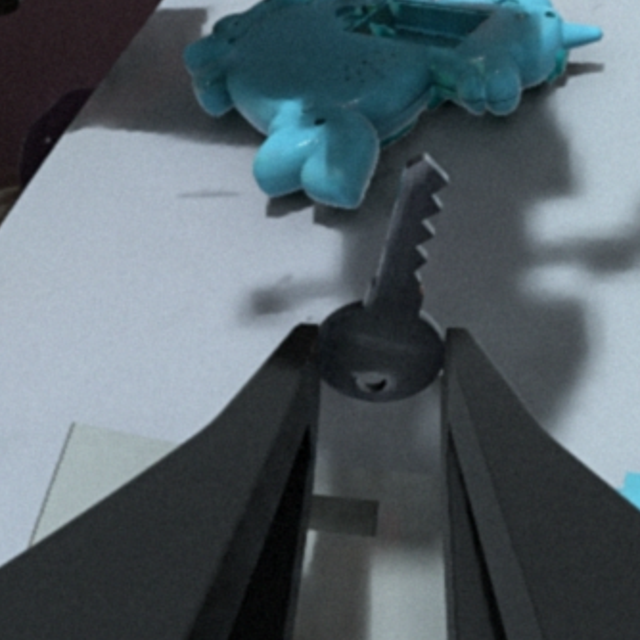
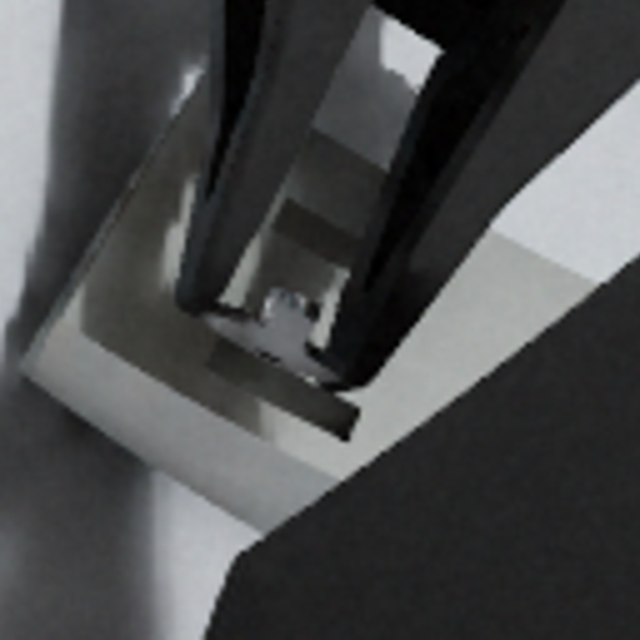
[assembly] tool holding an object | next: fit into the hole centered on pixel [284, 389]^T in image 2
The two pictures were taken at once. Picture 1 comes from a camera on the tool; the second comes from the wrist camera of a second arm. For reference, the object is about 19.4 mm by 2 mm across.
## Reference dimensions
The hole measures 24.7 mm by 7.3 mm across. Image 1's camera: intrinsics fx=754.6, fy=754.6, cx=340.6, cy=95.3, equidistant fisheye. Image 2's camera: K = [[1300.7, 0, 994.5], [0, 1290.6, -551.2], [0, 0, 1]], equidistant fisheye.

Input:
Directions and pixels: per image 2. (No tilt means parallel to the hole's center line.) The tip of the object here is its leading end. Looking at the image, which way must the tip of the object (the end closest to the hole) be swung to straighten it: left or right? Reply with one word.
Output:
left
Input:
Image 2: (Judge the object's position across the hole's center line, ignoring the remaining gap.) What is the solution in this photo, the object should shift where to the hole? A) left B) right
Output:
B
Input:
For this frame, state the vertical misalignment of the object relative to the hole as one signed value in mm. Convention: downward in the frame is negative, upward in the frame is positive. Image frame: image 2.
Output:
-8 mm
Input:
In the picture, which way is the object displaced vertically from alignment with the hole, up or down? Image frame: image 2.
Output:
Down
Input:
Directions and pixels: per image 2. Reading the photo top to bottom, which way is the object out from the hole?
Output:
Toward the bottom
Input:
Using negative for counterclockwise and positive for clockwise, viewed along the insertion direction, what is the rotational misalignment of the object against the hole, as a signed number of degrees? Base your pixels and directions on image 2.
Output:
-2°
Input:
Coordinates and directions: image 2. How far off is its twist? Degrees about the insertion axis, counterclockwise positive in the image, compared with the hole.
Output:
+2
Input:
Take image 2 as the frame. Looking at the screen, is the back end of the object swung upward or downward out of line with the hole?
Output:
downward
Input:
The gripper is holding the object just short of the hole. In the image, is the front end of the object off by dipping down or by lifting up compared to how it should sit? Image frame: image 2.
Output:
up
